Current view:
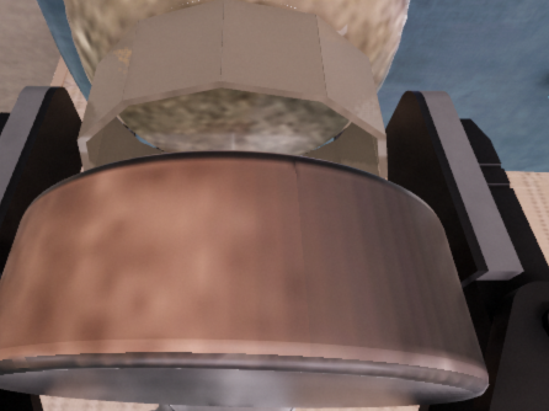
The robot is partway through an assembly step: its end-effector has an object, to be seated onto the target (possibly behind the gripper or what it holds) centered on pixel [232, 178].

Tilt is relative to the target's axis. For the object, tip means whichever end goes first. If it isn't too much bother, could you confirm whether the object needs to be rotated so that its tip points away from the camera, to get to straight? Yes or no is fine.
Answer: No

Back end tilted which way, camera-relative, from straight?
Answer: Toward the camera.

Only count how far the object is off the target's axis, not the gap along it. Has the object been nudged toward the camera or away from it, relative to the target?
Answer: Toward it
